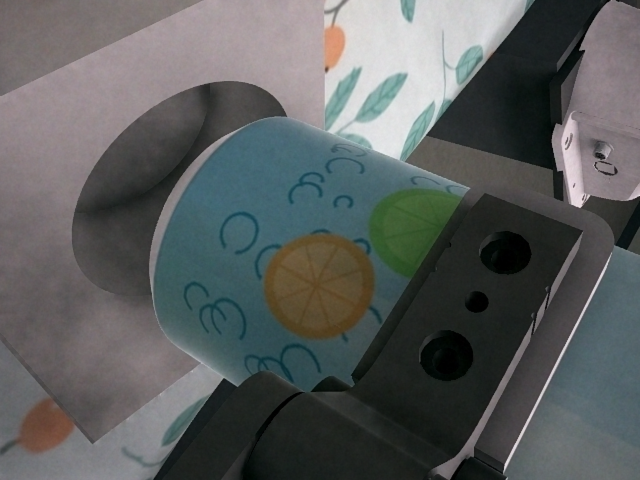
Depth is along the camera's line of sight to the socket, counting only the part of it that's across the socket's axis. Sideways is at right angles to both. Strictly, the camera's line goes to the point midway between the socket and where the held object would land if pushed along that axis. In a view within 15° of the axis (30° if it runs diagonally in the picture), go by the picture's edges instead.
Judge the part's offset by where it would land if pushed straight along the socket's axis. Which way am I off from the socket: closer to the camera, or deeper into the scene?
Deeper into the scene.

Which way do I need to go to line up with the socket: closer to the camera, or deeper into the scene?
Closer to the camera.

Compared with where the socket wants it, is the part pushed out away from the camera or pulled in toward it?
Pushed out

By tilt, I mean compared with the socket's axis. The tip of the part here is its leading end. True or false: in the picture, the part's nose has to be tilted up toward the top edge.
True

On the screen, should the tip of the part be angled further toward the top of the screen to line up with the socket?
Yes

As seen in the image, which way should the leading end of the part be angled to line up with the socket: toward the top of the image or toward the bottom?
top
